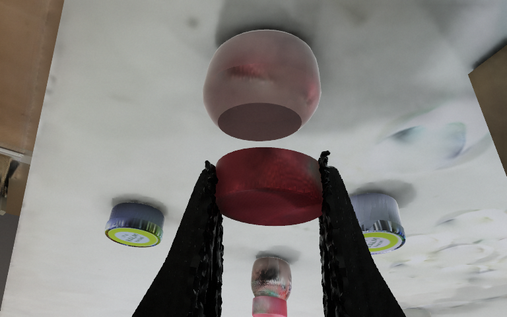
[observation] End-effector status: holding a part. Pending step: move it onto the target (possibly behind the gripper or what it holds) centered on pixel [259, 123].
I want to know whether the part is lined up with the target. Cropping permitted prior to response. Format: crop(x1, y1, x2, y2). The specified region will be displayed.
crop(200, 70, 400, 270)
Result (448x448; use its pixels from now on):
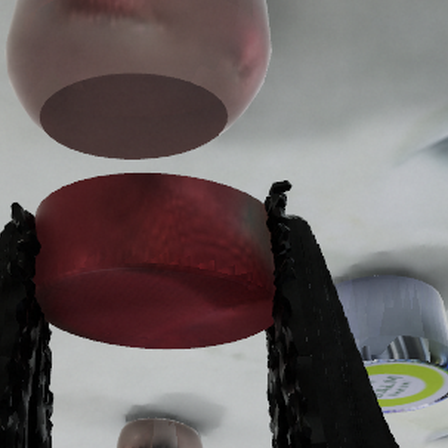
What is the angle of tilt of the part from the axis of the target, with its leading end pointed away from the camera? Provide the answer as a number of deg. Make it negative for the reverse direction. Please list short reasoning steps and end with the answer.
If it were straight, the part would be seen about 58° from end-on
It's seen about 62° from end-on
Its tail end leans 62 - 58 = 4° away from the camera, so its leading end points towards the camera
=> -4
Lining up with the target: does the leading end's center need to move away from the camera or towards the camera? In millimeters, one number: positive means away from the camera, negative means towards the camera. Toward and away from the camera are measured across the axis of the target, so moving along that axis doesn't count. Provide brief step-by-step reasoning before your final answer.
Leading end at (155, 225), target at (133, 119)
Gap along the axis ≈ 15.0 mm
Pushed straight on, it lands at (157, 142)
Its miss has a component of 22.8 px away from the camera
Scale that way ≈ 4.13 px/mm
Offset = 22.8 / 4.13 = 5.5 mm
=> -5.5
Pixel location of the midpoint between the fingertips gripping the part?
(155, 219)
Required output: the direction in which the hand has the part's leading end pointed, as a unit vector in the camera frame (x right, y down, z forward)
[0.05, -0.87, 0.49]
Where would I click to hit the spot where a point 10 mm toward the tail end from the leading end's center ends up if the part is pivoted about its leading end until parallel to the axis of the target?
(153, 287)
